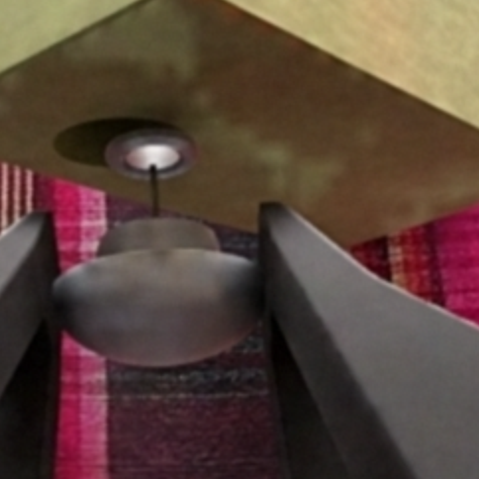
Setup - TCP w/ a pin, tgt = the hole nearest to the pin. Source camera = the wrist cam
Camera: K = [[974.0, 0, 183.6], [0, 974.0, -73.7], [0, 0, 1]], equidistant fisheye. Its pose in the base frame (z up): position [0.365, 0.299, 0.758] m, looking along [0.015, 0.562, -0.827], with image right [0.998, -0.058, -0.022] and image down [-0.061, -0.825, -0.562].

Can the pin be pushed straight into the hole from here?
Not yet. Tilt the pin's rear end 5° away from the camera, pivoting on its leading end. Shift the pin 4.3 mm left and 6.6 mm away from the camera. Then guide it straight in.
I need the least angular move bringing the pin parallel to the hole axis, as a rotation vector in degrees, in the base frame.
[5, 0, 0]
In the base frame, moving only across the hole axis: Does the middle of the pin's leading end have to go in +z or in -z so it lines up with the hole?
-z
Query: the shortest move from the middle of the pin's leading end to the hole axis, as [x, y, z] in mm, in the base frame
[-4.6, 0.0, -6.3]
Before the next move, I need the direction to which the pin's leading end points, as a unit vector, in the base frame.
[-0.01, 1.00, -0.08]
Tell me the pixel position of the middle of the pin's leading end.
(151, 142)
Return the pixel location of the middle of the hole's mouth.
(120, 144)
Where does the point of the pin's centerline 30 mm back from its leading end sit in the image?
(164, 359)
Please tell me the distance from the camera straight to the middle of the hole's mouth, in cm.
13.9 cm
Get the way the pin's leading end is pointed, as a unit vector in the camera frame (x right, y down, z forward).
[-0.06, -0.78, 0.63]
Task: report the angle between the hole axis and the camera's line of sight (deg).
68°
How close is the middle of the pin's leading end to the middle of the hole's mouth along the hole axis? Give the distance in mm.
2.6 mm
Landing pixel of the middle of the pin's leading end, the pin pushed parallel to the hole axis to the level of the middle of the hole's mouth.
(151, 125)
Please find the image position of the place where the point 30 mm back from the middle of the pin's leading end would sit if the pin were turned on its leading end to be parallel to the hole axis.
(163, 363)
